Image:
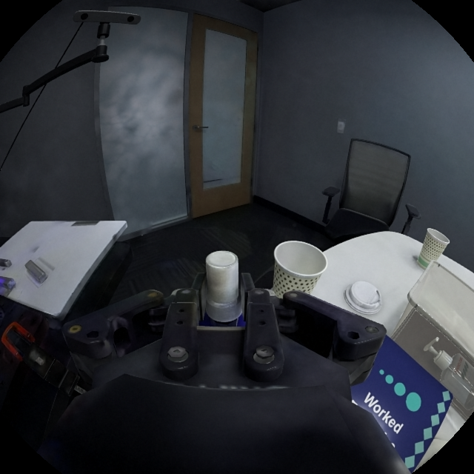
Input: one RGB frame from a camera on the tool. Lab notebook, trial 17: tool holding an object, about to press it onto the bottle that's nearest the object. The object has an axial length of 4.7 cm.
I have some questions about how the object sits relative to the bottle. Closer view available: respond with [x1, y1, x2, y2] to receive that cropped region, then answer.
[180, 240, 280, 340]
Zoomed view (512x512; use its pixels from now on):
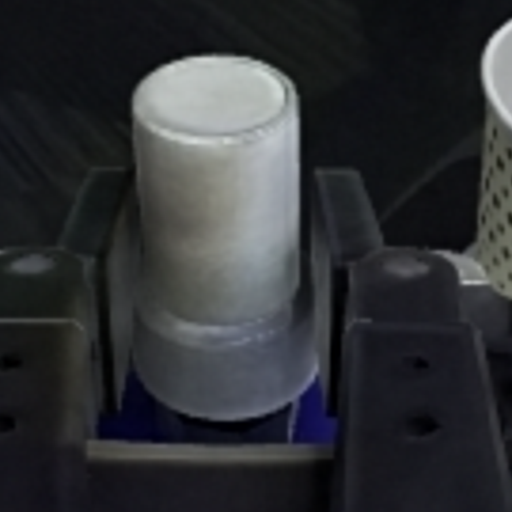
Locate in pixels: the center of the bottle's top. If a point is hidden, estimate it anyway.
(227, 375)
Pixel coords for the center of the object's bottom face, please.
(227, 352)
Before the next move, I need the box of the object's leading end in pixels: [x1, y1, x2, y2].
[133, 290, 321, 421]
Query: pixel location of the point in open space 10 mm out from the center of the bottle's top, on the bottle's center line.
(227, 335)
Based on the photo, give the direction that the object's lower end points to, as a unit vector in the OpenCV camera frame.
[0.00, 0.90, 0.43]
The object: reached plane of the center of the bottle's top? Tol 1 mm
no
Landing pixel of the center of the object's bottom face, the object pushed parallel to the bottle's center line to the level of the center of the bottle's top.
(227, 374)
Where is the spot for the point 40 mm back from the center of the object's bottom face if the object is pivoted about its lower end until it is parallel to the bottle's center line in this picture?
(226, 155)
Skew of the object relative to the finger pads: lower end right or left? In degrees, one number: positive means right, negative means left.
+1
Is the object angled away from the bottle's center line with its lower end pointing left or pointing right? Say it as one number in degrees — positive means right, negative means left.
+2
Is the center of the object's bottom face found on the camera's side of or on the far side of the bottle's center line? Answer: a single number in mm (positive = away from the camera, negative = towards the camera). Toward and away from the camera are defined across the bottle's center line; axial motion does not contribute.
+0.3
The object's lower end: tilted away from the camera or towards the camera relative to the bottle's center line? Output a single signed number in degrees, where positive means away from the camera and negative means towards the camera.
-5
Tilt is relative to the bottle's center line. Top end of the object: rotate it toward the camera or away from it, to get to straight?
Toward
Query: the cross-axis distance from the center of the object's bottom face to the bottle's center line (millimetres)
0.3 mm
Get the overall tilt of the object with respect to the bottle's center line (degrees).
5°
